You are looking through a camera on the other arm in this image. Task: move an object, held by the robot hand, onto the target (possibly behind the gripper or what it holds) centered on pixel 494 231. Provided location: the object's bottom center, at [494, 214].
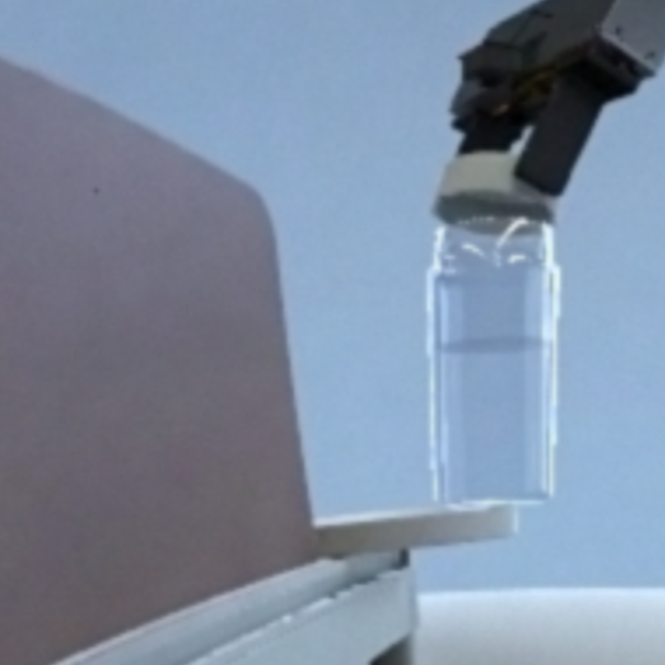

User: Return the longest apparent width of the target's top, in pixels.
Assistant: 118 px
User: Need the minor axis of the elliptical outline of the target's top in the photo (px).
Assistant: 26 px
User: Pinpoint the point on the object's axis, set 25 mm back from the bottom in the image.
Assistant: [502, 179]
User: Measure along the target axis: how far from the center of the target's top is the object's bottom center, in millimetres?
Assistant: 12 mm
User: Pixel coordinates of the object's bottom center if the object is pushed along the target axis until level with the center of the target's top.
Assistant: [493, 232]
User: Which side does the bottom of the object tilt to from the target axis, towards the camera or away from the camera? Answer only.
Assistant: Towards
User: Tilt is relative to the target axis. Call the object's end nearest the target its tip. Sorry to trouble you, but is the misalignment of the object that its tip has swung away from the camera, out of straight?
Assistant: No
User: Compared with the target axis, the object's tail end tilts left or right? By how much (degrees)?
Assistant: Right, 10°
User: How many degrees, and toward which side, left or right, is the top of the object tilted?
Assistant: 10 degrees, right
